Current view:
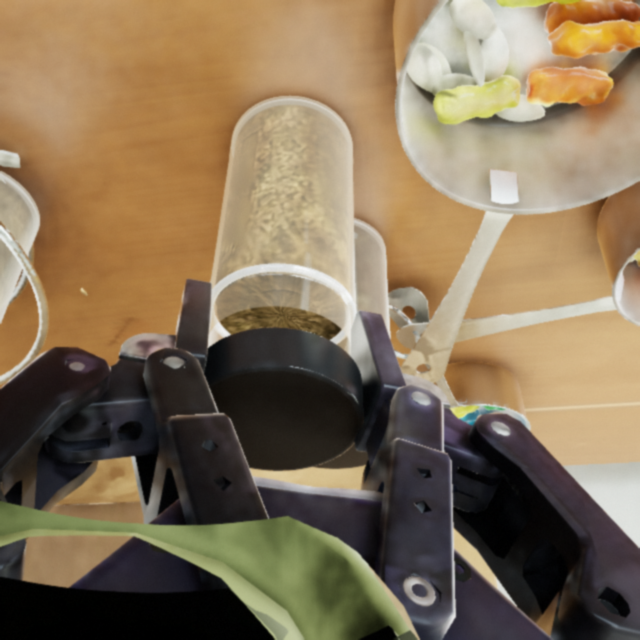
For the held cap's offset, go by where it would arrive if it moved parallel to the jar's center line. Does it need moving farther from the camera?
Yes.

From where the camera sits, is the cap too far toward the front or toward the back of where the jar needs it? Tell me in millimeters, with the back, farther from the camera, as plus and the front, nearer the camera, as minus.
-2.0 mm

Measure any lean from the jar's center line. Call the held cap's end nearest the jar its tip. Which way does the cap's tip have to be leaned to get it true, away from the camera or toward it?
Toward
